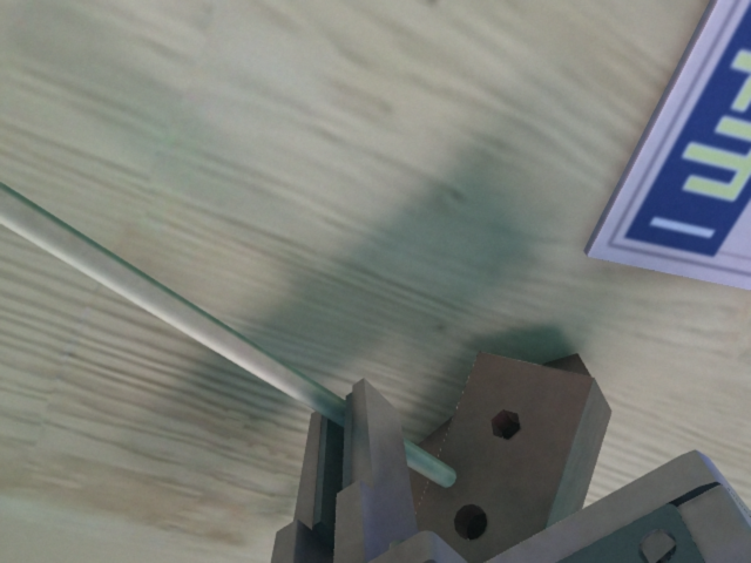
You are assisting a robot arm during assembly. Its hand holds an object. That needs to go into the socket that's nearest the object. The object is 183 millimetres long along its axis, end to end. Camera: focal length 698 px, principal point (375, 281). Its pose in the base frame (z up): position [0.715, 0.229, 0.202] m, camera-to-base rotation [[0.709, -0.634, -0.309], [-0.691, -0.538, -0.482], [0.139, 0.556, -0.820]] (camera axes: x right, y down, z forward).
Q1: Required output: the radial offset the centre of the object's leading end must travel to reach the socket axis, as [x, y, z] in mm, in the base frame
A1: [-2.1, -2.6, 10.5]

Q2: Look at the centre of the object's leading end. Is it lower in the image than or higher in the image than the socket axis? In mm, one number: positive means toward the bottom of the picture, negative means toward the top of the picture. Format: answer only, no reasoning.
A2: -10.8

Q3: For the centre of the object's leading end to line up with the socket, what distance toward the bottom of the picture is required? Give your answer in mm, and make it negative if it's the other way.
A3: 10.8

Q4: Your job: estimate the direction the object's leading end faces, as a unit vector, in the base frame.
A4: [-0.08, -0.99, -0.14]

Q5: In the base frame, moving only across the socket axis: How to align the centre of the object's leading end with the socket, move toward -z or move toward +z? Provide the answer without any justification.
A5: +z

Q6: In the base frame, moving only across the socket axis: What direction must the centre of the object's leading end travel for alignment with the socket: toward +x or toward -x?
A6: -x

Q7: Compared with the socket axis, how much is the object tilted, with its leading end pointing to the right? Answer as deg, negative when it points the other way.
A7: 11

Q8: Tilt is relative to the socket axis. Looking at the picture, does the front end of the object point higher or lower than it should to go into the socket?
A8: lower

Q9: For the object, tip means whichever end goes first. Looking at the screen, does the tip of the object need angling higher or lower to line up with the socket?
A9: Higher
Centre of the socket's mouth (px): (470, 521)
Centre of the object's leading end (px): (448, 478)
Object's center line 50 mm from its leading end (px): (349, 417)
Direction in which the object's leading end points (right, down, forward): [0.60, 0.50, 0.62]
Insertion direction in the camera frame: [0.44, 0.50, 0.75]
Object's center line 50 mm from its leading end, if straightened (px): (379, 423)
